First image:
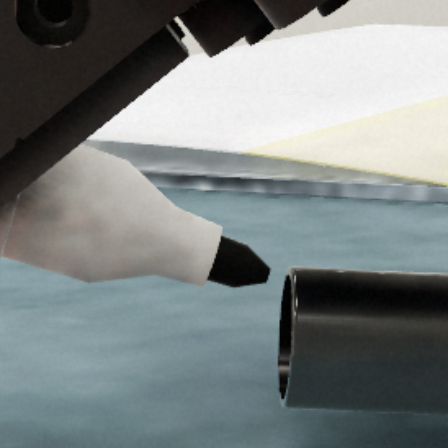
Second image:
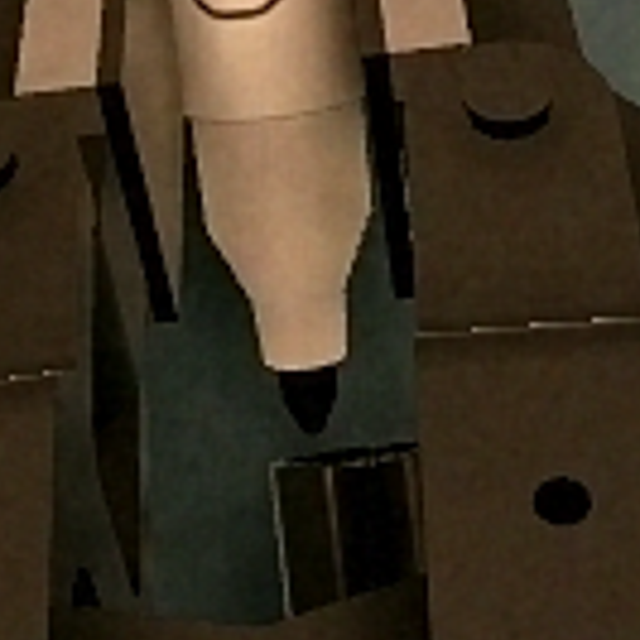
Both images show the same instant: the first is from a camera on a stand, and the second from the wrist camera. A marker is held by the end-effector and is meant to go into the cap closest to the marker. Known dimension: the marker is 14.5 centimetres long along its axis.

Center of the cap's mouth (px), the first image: (285, 337)
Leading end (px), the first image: (268, 275)
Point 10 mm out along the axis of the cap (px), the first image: (189, 333)
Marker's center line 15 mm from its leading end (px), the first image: (127, 228)
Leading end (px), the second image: (313, 431)
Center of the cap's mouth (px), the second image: (359, 453)
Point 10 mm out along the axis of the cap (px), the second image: (344, 328)
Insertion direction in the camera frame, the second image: [0.12, 0.98, -0.18]
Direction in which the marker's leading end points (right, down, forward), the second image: [0.12, 0.99, 0.09]
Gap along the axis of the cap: 2.5 mm
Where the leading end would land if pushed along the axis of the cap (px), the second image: (317, 464)
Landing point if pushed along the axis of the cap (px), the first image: (292, 276)
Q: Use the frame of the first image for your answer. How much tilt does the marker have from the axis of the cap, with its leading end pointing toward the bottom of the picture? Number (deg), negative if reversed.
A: 15.5
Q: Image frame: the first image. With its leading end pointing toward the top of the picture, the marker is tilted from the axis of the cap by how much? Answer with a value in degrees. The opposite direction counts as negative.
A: -15.5
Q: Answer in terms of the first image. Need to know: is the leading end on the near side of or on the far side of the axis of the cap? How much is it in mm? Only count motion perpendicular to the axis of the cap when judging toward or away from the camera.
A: 4.5 mm to the near side
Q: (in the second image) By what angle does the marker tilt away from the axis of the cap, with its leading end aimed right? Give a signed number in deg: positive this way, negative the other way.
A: -0.4
